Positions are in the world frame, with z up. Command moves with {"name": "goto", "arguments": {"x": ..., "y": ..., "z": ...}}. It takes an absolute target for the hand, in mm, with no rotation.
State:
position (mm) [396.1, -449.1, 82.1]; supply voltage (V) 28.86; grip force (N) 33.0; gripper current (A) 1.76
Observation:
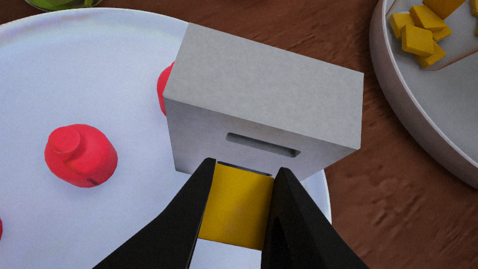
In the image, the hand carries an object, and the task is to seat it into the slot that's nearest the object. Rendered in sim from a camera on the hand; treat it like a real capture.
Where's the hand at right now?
[396.1, -449.1, 82.1]
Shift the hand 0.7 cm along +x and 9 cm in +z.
{"name": "goto", "arguments": {"x": 403.1, "y": -449.1, "z": 172.1}}
